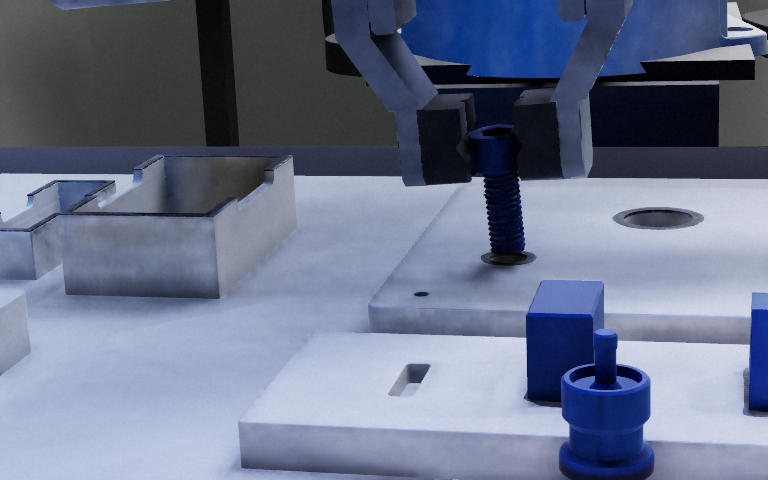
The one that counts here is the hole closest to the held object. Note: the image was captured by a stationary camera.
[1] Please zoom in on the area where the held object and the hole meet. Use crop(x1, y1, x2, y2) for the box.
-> crop(400, 110, 610, 320)
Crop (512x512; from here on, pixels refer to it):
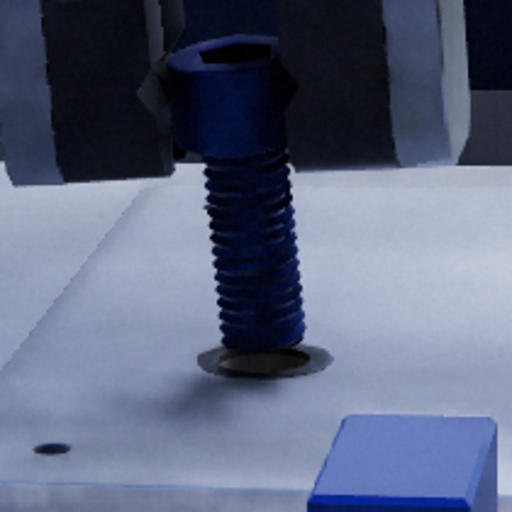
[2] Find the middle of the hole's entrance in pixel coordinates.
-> [264, 359]
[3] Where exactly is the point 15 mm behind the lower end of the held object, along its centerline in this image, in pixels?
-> [248, 188]
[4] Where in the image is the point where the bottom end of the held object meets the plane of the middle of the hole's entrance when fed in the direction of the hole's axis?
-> [264, 371]
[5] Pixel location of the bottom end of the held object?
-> [264, 340]
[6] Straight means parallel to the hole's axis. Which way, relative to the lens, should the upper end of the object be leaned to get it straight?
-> Away from the lens
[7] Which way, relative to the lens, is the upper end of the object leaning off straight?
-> Toward the lens
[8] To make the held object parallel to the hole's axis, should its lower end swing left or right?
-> Left
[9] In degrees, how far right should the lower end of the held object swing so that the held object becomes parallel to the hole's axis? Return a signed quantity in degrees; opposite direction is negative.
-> -4.2
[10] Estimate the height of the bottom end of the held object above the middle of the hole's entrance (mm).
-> 3.0
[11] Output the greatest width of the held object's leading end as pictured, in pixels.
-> 87
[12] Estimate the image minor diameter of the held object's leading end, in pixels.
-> 30
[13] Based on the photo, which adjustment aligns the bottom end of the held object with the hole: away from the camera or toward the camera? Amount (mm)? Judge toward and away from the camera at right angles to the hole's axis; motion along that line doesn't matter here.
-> 4.1 mm away
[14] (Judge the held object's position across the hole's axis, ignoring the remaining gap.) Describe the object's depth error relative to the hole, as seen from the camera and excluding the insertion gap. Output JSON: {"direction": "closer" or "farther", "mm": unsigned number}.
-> {"direction": "closer", "mm": 4.1}
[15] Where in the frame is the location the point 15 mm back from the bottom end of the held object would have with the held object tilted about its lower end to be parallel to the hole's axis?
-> [260, 184]
